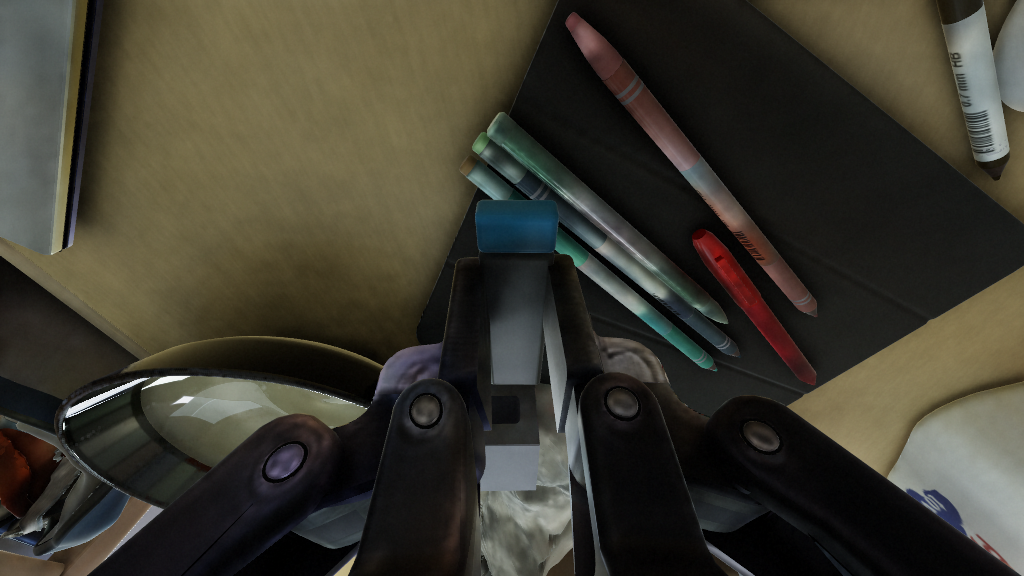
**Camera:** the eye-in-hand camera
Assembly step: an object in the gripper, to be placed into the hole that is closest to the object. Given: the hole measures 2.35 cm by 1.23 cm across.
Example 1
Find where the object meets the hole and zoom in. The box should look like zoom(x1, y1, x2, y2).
zoom(330, 170, 630, 470)
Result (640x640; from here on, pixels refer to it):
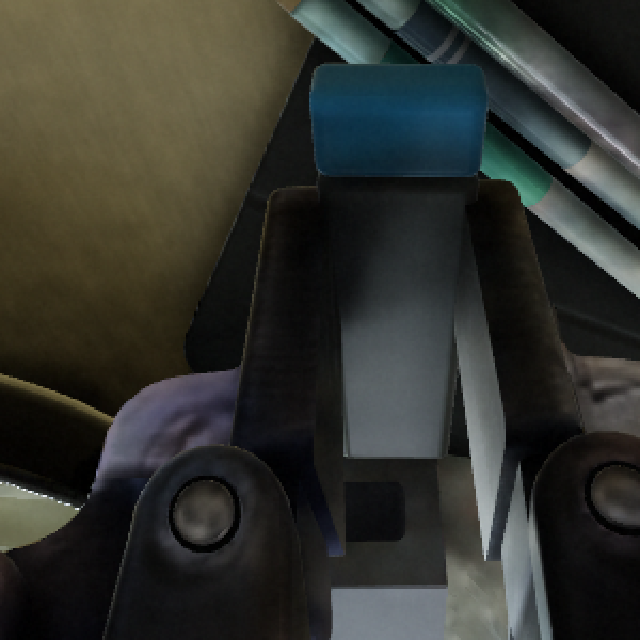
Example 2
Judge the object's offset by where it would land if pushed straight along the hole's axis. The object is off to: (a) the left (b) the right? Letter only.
b
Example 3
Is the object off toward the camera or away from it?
away
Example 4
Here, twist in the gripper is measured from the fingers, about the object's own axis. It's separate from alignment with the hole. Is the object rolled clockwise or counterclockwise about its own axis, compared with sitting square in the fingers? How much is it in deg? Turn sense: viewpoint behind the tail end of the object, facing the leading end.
clockwise, 2°
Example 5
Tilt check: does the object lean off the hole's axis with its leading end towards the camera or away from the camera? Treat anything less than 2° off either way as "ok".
away
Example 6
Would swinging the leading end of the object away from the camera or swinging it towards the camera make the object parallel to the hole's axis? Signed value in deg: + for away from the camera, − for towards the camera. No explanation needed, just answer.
-7
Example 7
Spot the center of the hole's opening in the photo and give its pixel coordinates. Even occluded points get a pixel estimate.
[342, 511]
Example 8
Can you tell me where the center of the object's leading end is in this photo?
[394, 443]
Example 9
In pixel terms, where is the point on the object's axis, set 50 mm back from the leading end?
[397, 230]
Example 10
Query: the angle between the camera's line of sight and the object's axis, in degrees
30°
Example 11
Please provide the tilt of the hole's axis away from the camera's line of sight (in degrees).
32°
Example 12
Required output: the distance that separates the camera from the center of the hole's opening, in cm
14.3 cm
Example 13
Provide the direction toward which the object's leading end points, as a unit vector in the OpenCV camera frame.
[0.00, 0.71, 0.71]
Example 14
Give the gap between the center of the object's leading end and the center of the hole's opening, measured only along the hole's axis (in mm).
18.4 mm
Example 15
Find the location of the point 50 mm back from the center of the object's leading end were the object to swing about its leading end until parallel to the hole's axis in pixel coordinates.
[393, 201]
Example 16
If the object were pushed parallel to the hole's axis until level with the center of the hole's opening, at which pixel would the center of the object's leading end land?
[394, 504]
